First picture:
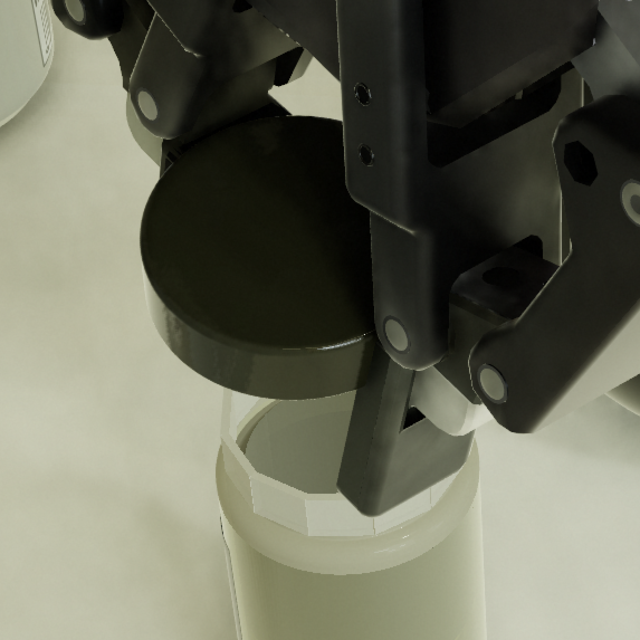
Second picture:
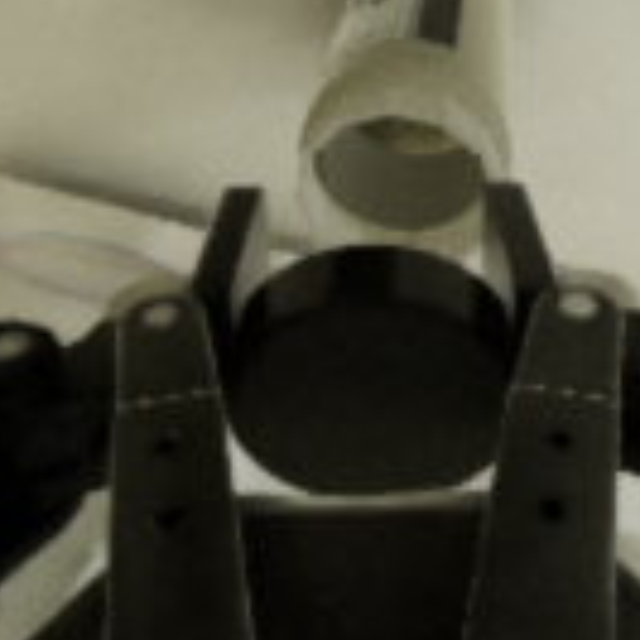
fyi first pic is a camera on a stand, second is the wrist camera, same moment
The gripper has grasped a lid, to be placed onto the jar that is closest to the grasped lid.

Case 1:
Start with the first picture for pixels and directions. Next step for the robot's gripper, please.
Swing the lid's back end 2 degrees to the left and 7 degrees away from the viewer, pivoting on its leading end. Shift the lid 0.0049 m to the right and 0.0032 m away from the viewer. Then guide it straight on.
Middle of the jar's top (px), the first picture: (341, 408)
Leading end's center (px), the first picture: (296, 279)
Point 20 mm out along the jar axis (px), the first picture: (333, 319)
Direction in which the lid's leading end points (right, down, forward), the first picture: [0.01, 0.58, 0.81]
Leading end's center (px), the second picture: (374, 350)
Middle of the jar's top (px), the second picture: (397, 198)
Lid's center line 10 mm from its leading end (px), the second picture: (374, 403)
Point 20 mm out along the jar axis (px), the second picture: (384, 269)
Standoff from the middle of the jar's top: 0.0324 m
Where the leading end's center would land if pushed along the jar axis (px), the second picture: (396, 223)
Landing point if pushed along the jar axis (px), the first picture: (311, 427)
